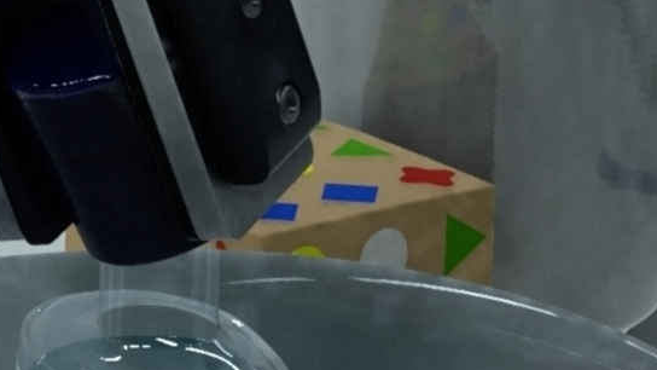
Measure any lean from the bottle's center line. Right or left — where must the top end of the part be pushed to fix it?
It must be pushed to the right.
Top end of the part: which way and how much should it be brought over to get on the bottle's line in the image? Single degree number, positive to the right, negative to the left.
23°
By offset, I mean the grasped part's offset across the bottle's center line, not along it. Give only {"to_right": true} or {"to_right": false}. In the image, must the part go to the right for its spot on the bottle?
{"to_right": false}
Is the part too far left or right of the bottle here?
right
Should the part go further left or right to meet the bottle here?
left
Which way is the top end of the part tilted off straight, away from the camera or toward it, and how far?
Toward the camera, 12 degrees
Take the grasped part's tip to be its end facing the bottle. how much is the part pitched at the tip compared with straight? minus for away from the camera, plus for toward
-12°
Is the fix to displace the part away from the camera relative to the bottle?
No
